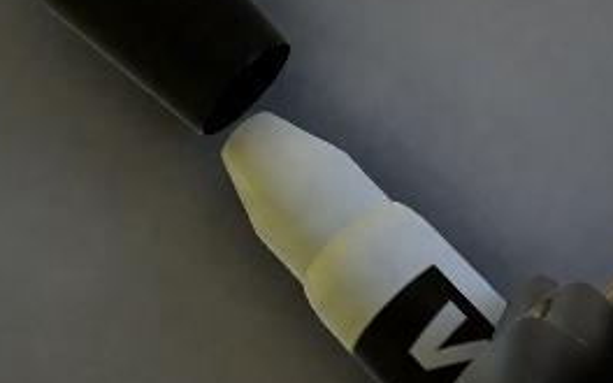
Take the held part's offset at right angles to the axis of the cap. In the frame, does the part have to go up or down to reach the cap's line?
It has to go up in the frame.

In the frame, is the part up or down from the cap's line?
It's down from the line in the frame.

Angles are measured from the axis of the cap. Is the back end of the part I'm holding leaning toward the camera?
Yes.

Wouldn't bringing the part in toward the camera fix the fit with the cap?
Yes

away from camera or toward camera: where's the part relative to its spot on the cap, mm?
away from camera, 2 mm
